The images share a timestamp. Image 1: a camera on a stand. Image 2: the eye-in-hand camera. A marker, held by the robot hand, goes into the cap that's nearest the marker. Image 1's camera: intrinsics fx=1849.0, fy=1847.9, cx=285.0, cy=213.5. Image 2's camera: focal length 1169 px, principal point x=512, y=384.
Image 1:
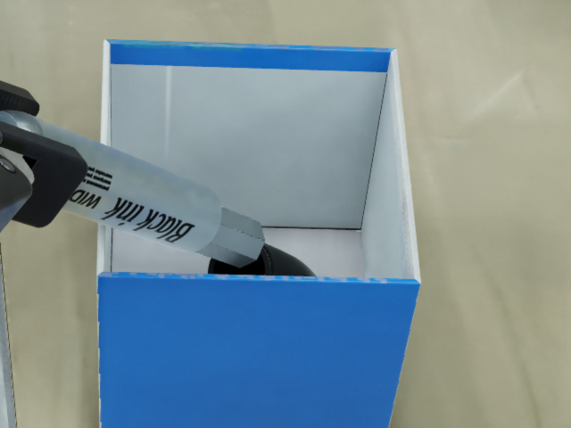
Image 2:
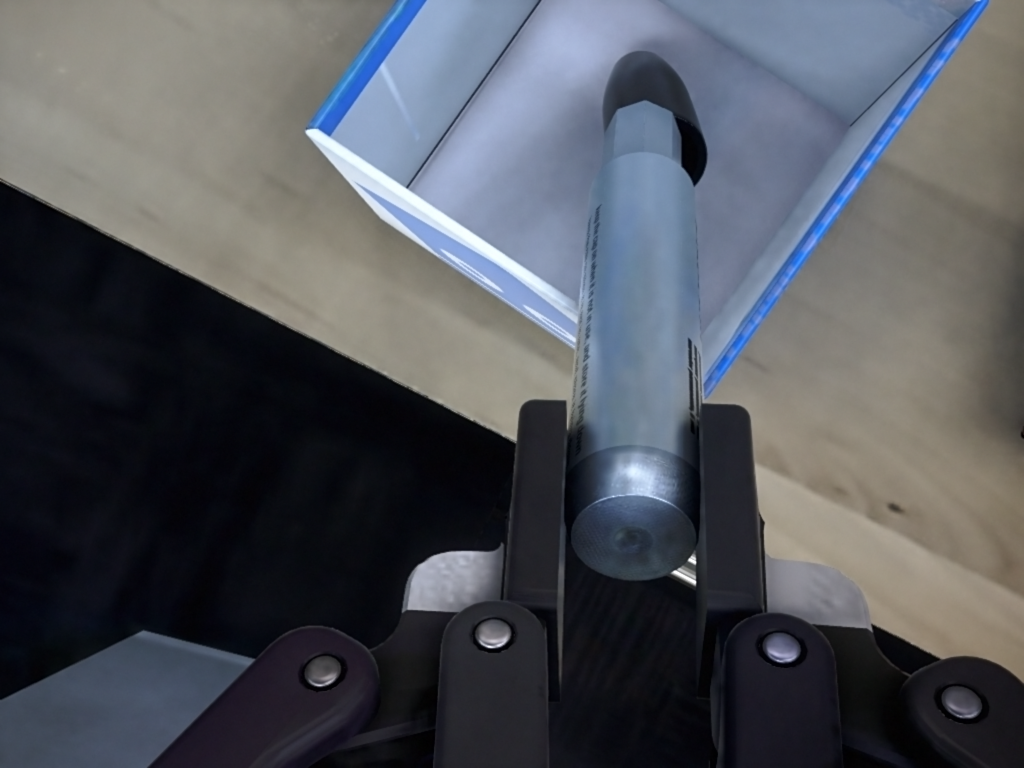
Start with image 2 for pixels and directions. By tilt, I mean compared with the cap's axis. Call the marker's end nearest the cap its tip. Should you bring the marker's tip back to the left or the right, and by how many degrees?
The left, 6.2°
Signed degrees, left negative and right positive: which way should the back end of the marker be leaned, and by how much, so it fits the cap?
+6.2°
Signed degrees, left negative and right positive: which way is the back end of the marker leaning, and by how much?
-6.2°
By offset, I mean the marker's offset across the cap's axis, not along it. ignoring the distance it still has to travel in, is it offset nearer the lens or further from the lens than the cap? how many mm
nearer the lens, 8.6 mm
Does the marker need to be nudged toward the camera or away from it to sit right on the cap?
Away from it
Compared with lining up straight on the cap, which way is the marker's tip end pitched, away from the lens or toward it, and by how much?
Toward the lens, 2.2°
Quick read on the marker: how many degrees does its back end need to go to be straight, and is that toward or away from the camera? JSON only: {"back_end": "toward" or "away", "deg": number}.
{"back_end": "toward", "deg": 2.2}
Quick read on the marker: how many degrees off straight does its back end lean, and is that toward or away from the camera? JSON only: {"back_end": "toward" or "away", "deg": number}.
{"back_end": "away", "deg": 2.2}
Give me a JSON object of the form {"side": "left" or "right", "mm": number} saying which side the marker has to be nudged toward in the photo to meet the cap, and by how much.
{"side": "right", "mm": 2.1}
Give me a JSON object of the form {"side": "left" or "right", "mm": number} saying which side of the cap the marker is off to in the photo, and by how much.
{"side": "left", "mm": 2.1}
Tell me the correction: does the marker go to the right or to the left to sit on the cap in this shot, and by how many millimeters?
To the right, 2.1 millimeters
